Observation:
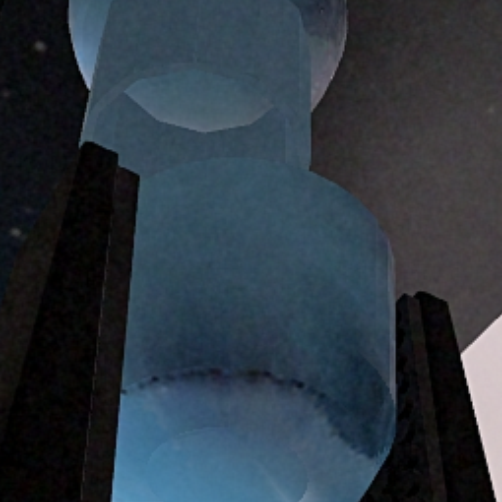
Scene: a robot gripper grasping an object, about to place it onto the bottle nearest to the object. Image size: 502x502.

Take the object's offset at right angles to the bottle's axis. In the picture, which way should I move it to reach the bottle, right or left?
left
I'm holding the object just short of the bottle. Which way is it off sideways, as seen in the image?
Right.
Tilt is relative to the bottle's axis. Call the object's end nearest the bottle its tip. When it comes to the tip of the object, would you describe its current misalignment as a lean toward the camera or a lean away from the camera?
Toward
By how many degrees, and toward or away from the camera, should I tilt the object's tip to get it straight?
5.2 degrees, away from the camera.
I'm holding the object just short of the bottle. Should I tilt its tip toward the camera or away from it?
Away from the camera.
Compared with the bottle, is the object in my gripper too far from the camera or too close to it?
It's too close to the camera.
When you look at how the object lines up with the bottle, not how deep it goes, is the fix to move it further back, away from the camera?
Yes
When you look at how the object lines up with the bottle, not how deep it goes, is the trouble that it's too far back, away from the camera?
No
